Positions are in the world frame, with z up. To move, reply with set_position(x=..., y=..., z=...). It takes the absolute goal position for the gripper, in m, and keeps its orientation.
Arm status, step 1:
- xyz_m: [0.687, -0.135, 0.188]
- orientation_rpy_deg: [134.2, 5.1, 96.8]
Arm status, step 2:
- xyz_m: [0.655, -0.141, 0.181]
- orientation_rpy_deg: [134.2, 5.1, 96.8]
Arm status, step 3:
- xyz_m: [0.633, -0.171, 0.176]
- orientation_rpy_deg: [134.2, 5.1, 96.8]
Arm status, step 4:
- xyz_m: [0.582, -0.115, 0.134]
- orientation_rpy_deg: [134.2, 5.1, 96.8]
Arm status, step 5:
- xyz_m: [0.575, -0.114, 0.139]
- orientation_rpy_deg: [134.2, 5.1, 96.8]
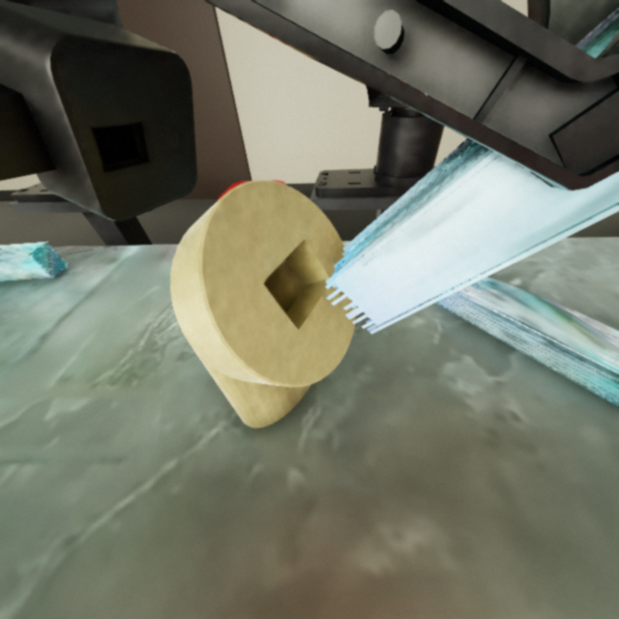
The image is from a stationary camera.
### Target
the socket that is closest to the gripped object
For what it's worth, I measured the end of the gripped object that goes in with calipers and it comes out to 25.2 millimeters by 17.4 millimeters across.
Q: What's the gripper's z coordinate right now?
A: 0.139
